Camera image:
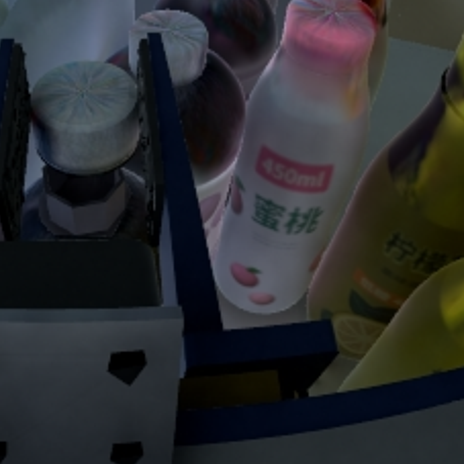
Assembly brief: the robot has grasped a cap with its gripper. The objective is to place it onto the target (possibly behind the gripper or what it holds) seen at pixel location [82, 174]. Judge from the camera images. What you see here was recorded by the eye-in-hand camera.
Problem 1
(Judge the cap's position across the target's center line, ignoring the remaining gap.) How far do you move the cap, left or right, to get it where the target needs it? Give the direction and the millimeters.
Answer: 2.6 mm left
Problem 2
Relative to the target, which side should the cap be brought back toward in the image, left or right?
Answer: Left
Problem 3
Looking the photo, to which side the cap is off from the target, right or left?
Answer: Right
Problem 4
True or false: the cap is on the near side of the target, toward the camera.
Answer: False
